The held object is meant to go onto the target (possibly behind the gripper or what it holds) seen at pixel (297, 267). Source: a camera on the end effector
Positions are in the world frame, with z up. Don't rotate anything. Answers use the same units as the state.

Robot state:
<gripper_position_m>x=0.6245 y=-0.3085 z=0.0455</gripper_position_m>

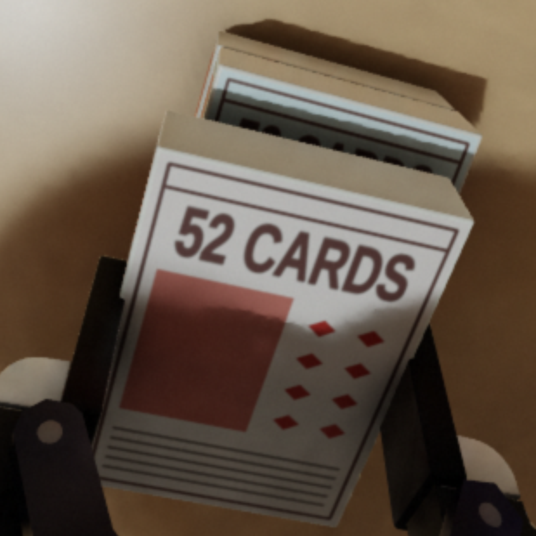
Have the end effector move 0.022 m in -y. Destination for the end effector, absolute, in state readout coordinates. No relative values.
x=0.6245 y=-0.3305 z=0.0455
